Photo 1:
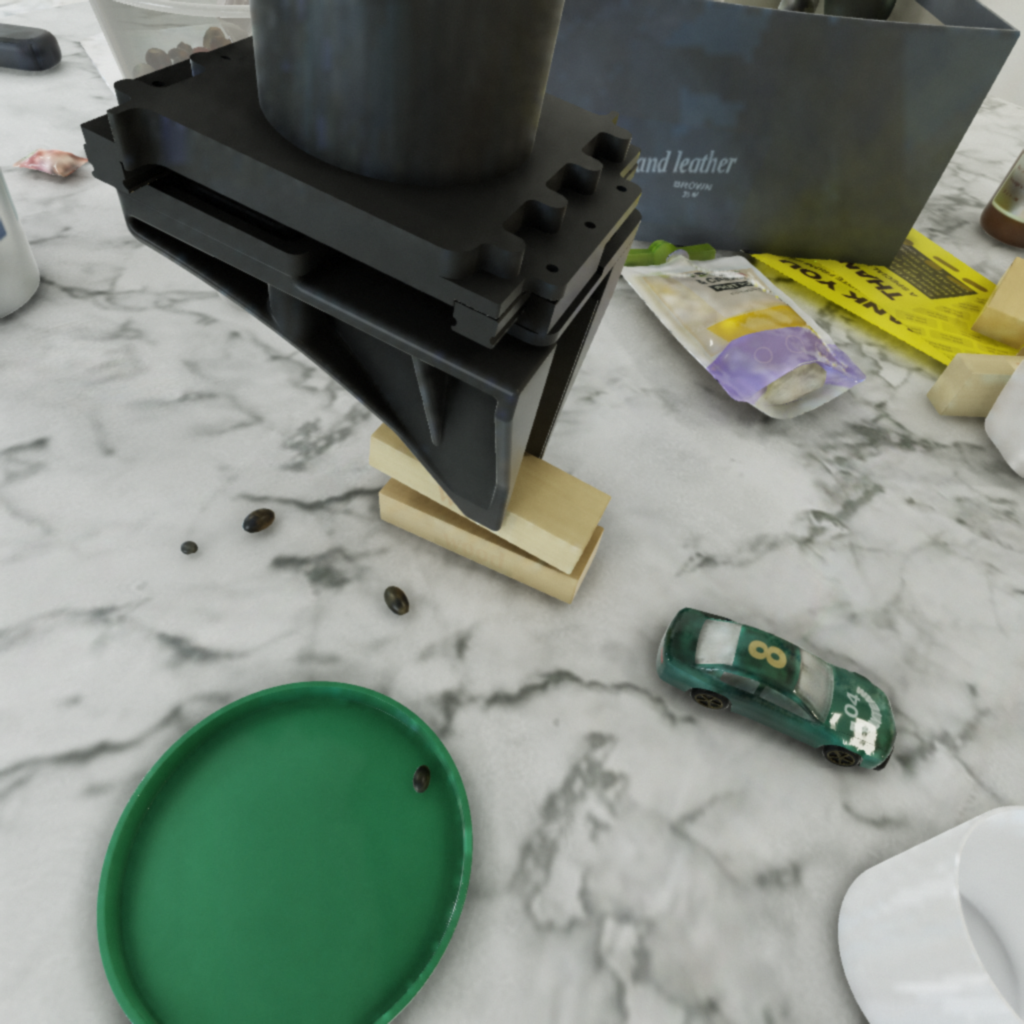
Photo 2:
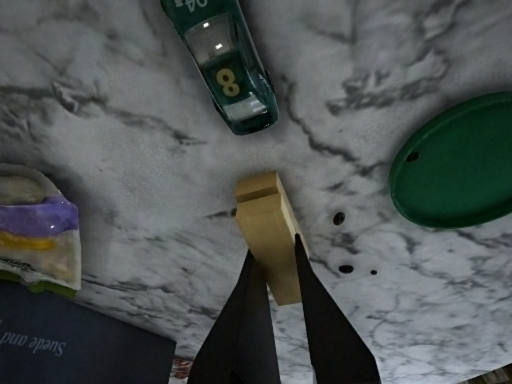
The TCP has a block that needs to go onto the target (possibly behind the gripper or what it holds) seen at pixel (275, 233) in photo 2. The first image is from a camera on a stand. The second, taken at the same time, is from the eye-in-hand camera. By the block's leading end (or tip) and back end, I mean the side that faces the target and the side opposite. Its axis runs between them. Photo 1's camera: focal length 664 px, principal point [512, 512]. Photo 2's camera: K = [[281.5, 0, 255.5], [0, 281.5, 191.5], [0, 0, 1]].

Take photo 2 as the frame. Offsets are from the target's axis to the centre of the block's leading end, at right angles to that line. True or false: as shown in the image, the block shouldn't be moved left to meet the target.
False

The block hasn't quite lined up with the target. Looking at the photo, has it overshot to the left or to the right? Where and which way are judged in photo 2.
It has overshot to the right.

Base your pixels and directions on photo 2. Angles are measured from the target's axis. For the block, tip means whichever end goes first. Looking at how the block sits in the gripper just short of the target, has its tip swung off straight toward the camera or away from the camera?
Its tip has swung 8.1° away from the camera.

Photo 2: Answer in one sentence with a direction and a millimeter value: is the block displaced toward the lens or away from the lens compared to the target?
It is displaced 2.0 mm away from the lens.
